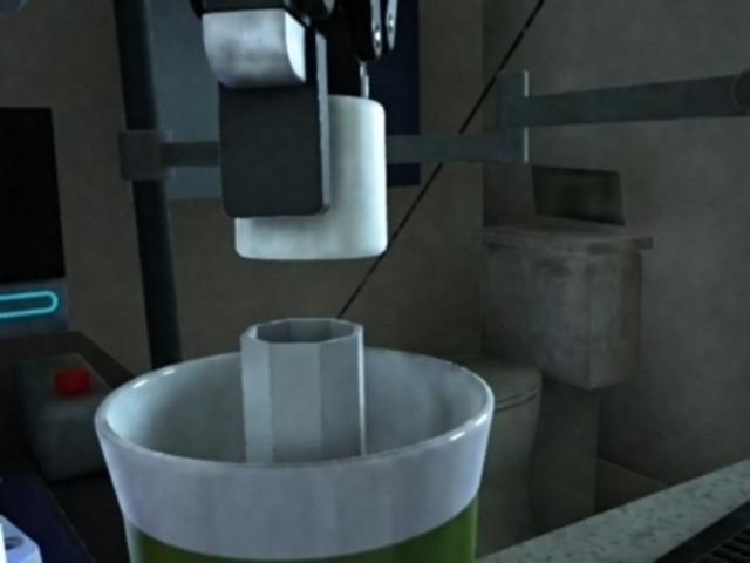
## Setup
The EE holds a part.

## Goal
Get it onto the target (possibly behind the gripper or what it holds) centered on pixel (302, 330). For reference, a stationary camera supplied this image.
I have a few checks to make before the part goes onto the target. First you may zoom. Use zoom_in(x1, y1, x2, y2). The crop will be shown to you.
zoom_in(220, 150, 460, 390)
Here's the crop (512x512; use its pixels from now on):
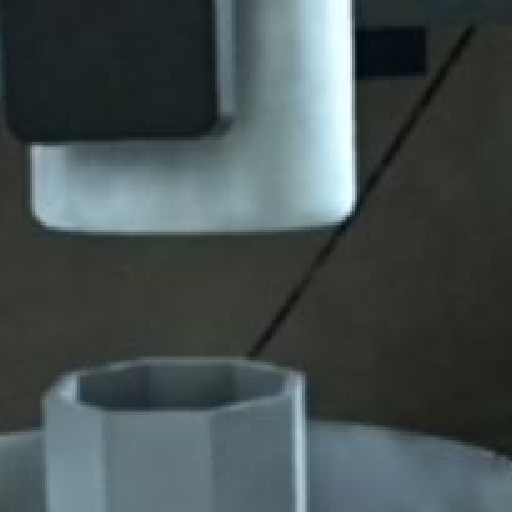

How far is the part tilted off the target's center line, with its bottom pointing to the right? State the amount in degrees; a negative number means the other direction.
-1

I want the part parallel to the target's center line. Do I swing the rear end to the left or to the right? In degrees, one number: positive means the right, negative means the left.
-1

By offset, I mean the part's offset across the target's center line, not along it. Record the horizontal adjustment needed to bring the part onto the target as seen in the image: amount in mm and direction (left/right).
3 mm left

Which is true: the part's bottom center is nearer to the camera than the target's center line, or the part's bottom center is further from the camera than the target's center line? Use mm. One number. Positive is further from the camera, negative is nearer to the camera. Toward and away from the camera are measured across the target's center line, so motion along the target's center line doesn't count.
-1

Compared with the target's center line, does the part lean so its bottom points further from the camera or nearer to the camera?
nearer

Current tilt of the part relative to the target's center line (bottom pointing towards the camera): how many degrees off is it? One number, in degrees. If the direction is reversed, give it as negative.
4

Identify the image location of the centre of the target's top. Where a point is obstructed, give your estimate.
x=174, y=384

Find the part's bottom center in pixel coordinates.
x=194, y=223

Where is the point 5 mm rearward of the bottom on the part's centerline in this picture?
x=193, y=177

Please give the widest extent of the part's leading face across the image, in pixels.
317 px

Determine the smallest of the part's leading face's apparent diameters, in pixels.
20 px

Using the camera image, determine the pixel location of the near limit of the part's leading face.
x=196, y=234

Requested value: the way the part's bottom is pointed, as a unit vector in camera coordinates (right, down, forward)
[0.01, 1.00, 0.09]

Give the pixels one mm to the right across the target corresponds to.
9.2

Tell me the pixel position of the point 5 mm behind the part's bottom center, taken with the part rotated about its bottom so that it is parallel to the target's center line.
x=193, y=177

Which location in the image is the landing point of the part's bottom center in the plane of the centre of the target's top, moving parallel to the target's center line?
x=200, y=385
